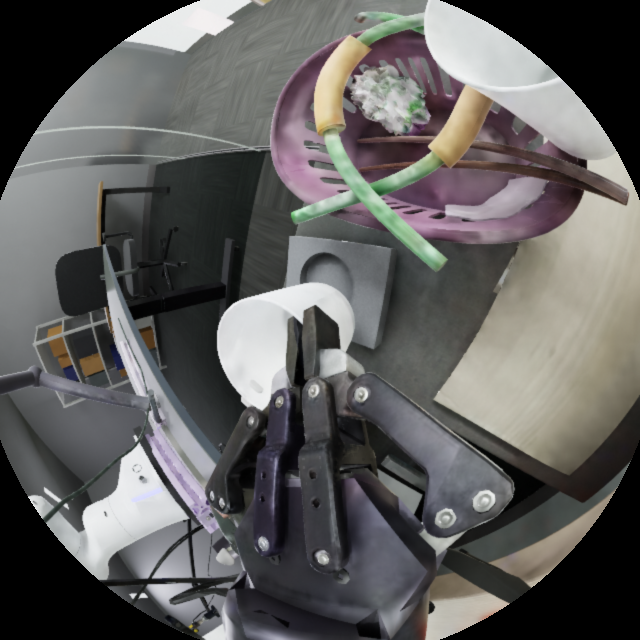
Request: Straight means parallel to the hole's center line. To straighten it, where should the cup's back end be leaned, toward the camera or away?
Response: It should be leaned away from the camera.
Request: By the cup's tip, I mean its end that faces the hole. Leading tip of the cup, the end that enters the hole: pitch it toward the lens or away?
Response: Toward the lens
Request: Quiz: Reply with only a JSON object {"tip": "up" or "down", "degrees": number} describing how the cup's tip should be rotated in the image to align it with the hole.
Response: {"tip": "down", "degrees": 5}
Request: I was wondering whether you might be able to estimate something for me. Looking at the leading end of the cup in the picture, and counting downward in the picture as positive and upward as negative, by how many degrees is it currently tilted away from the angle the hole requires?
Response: -5°
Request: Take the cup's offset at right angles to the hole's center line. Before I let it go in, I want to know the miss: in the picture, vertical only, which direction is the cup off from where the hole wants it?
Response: Down
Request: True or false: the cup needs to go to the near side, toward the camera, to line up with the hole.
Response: False
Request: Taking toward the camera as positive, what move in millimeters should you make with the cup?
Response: -14.2 mm
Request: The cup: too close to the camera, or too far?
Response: Too close
